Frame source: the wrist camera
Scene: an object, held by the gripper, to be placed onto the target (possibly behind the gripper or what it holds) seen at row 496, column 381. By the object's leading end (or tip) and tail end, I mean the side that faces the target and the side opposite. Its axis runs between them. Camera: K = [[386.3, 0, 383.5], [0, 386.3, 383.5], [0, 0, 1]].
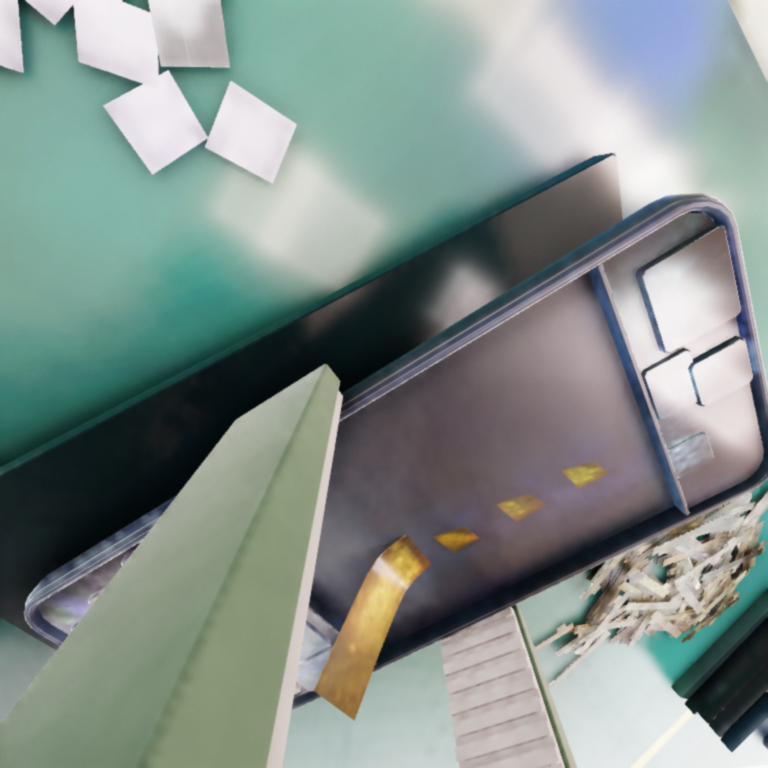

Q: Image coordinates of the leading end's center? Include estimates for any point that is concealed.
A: [399, 522]

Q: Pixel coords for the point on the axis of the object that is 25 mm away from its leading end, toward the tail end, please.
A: [415, 618]

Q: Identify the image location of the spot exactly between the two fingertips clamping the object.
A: [399, 508]

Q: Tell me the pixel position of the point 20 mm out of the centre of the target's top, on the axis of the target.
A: [403, 544]

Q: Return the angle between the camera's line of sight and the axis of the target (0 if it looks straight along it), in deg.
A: 42°

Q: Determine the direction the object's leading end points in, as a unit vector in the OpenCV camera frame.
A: [-0.09, -0.41, 0.91]

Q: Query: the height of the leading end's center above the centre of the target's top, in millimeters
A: 21.7 mm

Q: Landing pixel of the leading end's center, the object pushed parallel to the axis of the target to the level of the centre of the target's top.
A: [374, 471]

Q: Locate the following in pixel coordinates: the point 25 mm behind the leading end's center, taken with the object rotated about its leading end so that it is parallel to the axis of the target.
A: [442, 611]

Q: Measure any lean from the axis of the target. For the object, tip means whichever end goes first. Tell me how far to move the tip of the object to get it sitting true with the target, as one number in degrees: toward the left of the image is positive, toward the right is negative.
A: 12°

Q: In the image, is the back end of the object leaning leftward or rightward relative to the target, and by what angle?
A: Leftward, 12°

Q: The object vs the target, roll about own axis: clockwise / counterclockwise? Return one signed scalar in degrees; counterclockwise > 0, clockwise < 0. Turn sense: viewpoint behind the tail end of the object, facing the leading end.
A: 8

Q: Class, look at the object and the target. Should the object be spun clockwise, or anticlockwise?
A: clockwise

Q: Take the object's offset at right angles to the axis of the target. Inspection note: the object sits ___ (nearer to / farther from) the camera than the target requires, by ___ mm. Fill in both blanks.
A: Nearer to, 9.8 mm

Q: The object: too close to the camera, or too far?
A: Too close

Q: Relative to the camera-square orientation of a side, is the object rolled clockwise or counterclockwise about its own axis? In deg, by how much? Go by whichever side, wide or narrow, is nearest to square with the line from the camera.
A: counterclockwise, 24°

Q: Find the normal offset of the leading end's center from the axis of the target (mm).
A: 9.9 mm
